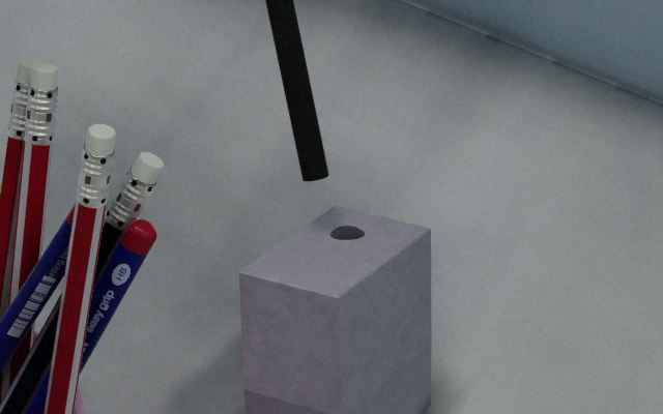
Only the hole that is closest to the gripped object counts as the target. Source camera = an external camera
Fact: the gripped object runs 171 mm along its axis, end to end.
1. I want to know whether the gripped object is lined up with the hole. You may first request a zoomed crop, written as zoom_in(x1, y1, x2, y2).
zoom_in(200, 90, 400, 290)
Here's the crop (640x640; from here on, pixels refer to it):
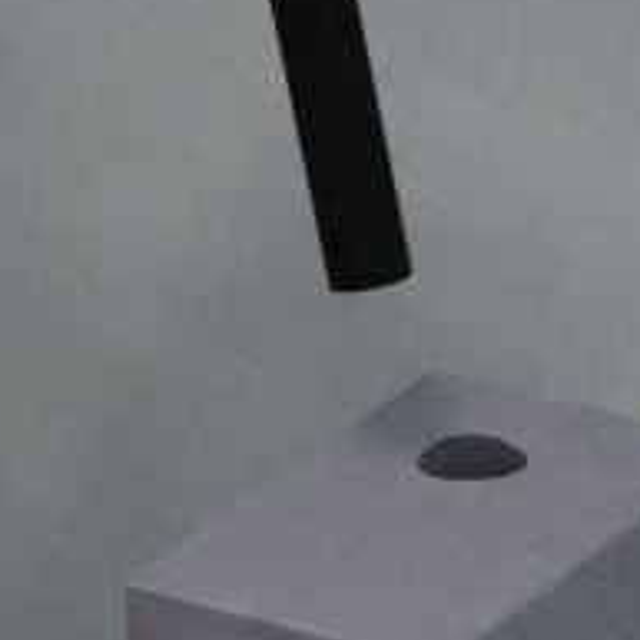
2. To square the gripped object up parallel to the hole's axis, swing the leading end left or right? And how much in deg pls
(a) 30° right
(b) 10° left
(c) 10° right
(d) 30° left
b
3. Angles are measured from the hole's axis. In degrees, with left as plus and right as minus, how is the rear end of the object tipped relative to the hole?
+10°
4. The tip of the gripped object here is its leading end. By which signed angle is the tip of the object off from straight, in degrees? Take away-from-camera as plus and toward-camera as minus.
-5°
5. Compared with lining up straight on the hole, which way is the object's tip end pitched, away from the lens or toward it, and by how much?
Toward the lens, 5°
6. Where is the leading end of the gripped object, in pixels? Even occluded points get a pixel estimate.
(370, 276)
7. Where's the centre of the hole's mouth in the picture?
(471, 458)
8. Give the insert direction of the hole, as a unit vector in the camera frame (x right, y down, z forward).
[0.02, 0.91, 0.42]
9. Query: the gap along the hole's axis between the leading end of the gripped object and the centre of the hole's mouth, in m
0.0174
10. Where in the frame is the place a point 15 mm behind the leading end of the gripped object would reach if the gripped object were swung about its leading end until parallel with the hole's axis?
(366, 112)
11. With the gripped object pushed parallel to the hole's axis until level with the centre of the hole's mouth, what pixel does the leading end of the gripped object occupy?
(375, 463)
